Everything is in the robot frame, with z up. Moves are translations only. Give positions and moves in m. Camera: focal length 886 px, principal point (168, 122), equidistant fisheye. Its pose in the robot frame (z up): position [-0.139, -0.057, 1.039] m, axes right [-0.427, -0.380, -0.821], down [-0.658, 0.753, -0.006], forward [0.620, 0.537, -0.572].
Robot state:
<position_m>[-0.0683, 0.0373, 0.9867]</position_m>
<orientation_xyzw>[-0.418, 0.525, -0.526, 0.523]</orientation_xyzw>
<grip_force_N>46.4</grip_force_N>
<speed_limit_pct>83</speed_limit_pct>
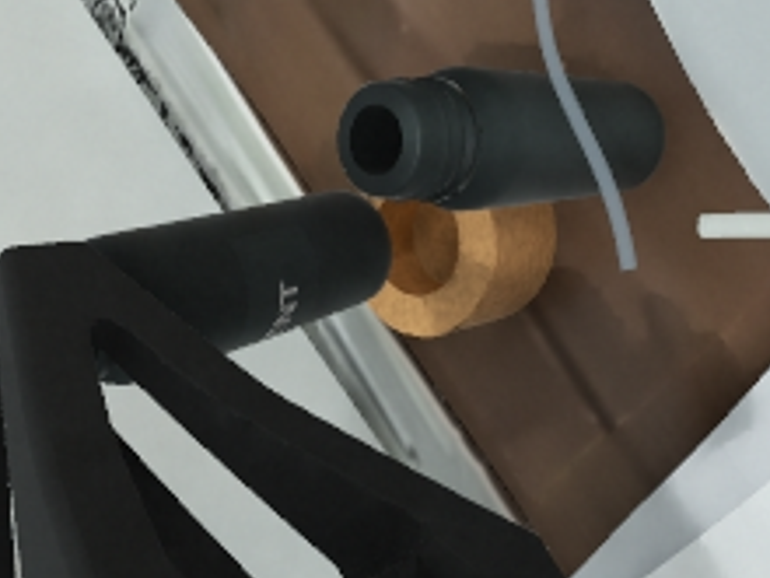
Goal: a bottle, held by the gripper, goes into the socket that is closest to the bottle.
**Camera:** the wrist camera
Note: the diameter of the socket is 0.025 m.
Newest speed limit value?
83%
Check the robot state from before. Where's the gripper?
[-0.0683, 0.0373, 0.9867]
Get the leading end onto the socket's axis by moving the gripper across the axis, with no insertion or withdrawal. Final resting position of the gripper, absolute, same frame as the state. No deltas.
[-0.0676, 0.0391, 0.9867]
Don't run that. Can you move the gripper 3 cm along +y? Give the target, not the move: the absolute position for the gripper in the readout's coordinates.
[-0.0683, 0.0673, 0.9867]
